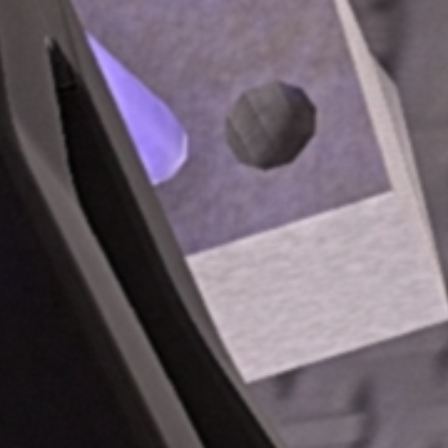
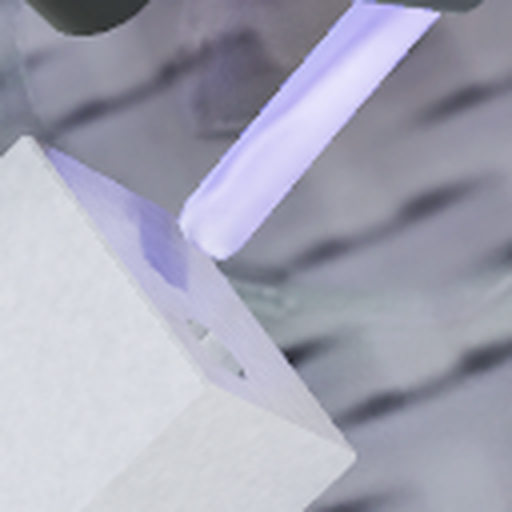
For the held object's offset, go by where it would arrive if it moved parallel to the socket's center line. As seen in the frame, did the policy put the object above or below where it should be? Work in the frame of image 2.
Above
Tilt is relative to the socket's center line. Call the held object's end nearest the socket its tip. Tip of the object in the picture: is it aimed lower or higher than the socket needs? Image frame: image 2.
lower
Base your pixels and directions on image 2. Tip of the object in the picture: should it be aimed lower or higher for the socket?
higher
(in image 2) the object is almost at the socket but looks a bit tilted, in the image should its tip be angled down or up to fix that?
its tip should be angled up.
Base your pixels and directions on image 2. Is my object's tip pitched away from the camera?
No.
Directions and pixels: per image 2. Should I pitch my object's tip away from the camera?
Yes.
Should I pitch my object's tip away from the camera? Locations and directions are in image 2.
Yes.
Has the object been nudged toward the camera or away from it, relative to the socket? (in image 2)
Away from it
